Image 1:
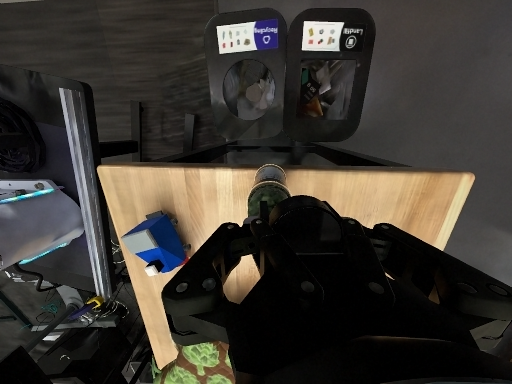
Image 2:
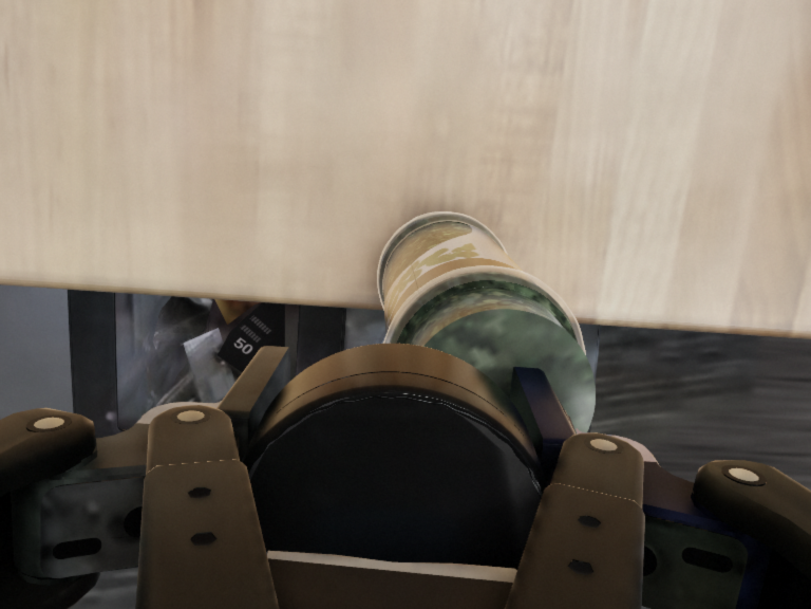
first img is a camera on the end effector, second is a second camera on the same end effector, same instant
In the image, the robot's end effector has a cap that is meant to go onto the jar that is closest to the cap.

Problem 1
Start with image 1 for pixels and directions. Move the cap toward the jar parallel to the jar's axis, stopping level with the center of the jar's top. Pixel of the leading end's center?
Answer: [294, 210]
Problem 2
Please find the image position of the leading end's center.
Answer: [299, 225]
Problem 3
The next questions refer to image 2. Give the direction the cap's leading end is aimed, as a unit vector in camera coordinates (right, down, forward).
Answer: [0.01, -0.26, 0.96]
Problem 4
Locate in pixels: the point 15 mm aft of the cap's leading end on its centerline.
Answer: [390, 527]
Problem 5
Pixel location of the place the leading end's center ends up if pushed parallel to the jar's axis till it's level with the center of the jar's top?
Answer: [388, 415]
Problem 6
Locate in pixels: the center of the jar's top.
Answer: [499, 403]
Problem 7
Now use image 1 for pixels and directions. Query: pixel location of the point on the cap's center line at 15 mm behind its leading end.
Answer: [303, 236]
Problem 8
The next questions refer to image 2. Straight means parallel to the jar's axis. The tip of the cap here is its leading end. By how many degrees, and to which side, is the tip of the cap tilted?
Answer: 3.1° to the right
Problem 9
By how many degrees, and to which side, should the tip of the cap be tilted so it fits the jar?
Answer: 3.1° to the left
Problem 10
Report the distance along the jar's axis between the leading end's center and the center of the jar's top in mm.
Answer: 26 mm
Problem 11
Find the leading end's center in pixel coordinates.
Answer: [392, 478]
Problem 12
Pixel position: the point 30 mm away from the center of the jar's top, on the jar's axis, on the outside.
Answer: [530, 473]
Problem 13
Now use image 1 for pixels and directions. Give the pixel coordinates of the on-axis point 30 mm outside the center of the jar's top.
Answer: [269, 230]
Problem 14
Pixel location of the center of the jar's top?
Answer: [269, 213]
